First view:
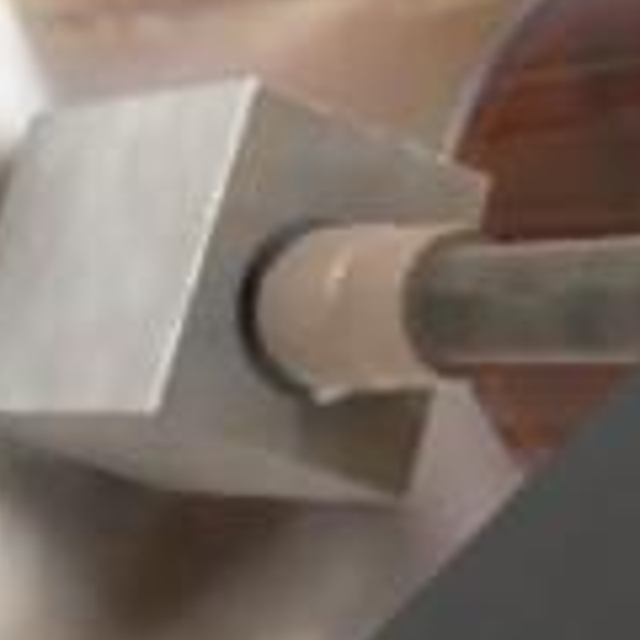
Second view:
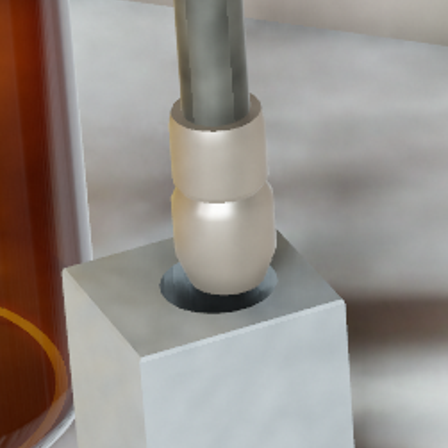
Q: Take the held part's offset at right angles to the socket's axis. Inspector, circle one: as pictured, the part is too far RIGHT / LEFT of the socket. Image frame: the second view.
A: Right
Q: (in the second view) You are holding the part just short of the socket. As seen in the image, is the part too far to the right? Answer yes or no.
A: Yes
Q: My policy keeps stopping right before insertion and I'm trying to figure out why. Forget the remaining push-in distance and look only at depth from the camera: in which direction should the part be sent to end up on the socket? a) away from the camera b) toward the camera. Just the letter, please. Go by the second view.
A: a
